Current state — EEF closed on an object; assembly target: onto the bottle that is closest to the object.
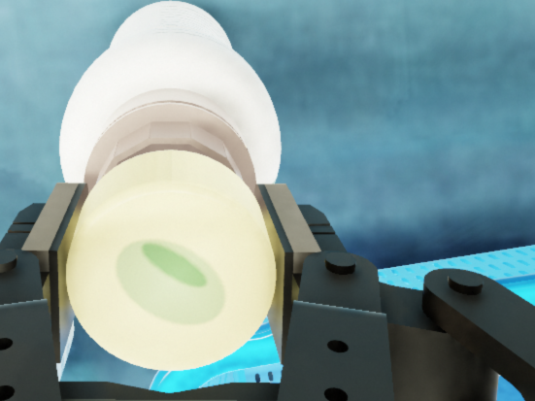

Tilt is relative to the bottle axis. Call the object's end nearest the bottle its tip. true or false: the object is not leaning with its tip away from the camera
true
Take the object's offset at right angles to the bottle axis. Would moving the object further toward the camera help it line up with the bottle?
Yes
